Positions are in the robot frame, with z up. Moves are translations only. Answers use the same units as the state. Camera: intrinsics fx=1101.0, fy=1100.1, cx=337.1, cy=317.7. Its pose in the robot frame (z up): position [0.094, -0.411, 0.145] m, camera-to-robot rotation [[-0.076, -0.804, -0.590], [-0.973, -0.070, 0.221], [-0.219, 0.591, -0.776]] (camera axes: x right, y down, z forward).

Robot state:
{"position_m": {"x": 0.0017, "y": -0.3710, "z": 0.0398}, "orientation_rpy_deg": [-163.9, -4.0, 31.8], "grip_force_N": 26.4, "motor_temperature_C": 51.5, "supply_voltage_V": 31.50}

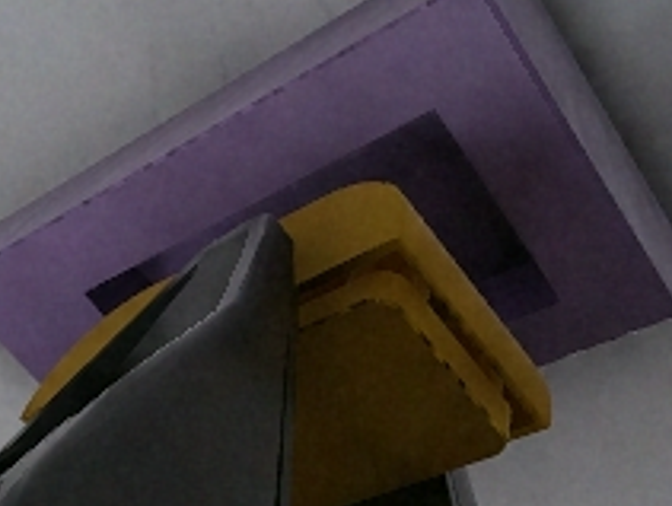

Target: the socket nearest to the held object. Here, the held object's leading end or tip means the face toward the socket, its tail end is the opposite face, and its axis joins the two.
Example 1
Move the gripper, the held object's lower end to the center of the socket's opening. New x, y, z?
{"x": 0.0005, "y": -0.3698, "z": 0.0311}
